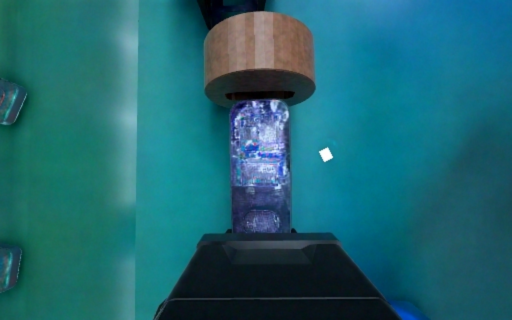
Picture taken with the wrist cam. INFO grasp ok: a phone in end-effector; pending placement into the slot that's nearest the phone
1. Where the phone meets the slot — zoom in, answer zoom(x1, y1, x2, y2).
zoom(130, 50, 340, 260)
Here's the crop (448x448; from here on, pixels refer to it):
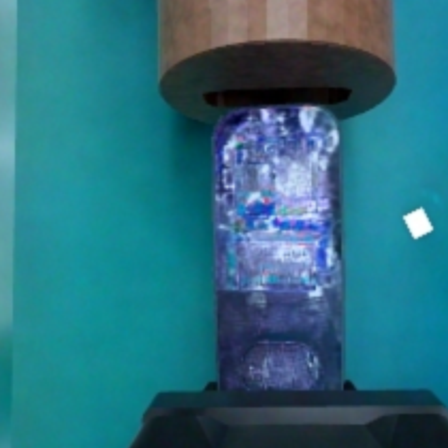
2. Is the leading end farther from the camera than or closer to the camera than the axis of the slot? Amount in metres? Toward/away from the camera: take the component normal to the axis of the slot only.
0.0024 m farther
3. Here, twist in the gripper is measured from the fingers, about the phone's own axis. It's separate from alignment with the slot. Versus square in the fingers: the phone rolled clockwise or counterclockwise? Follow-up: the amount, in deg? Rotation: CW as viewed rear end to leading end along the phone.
9 deg counterclockwise
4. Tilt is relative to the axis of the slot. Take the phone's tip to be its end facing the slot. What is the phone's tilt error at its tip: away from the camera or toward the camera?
The tip is off by 4° toward the camera.
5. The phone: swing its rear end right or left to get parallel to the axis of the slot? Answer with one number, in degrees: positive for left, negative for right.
-1
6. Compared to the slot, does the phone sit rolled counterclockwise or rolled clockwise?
counterclockwise
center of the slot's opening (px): (276, 97)
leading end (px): (276, 107)
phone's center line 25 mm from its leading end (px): (277, 176)
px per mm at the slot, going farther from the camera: 1.0
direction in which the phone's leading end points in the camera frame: [-0.02, -1.00, -0.03]
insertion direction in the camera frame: [-0.02, -1.00, 0.04]
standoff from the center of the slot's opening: 0.0028 m
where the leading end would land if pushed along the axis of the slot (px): (276, 100)
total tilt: 4 deg
